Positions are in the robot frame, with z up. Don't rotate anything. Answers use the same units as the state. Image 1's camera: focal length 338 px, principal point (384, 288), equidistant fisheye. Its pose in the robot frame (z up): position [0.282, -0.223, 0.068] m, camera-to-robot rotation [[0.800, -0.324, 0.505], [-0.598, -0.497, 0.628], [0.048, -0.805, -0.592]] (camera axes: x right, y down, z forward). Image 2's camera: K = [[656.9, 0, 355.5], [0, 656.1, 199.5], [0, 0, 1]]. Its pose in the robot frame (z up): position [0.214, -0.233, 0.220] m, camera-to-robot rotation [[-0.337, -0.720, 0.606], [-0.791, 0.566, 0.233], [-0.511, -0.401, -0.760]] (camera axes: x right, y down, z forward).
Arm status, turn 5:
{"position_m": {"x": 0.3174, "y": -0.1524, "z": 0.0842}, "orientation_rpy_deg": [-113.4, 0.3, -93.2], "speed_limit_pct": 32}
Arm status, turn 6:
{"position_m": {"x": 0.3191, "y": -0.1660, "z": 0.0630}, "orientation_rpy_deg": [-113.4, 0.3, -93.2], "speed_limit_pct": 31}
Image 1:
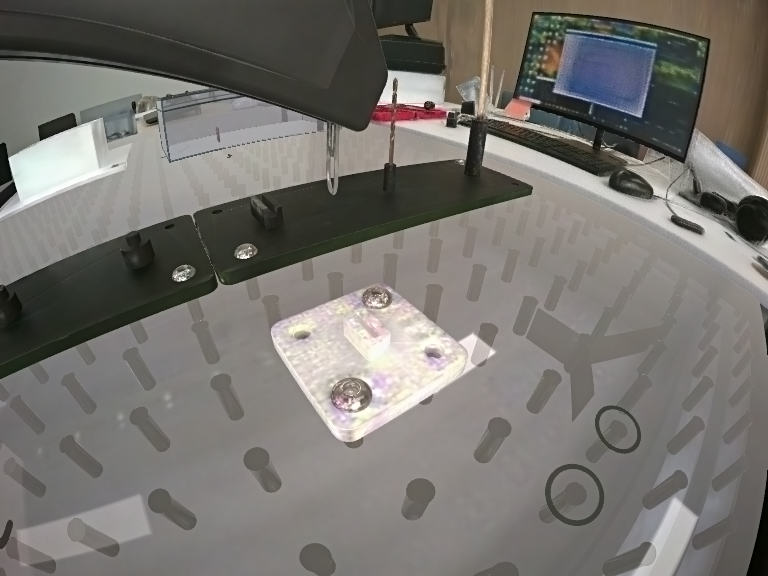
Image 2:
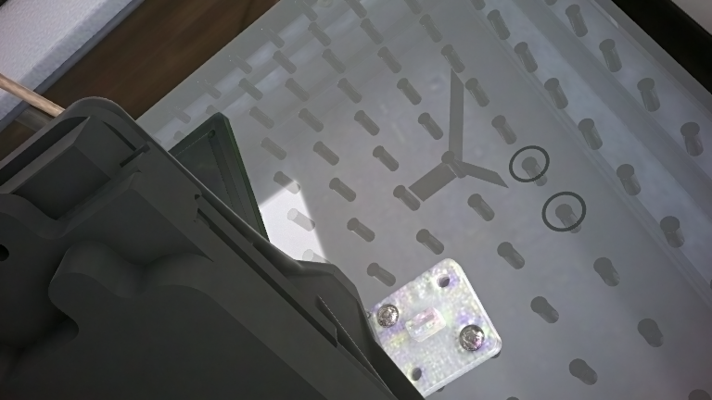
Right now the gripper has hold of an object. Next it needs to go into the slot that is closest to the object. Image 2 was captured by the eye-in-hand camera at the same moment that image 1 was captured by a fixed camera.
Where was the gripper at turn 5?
{"x": 0.3174, "y": -0.1524, "z": 0.0842}

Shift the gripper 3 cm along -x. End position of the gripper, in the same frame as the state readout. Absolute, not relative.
{"x": 0.2891, "y": -0.1660, "z": 0.0630}
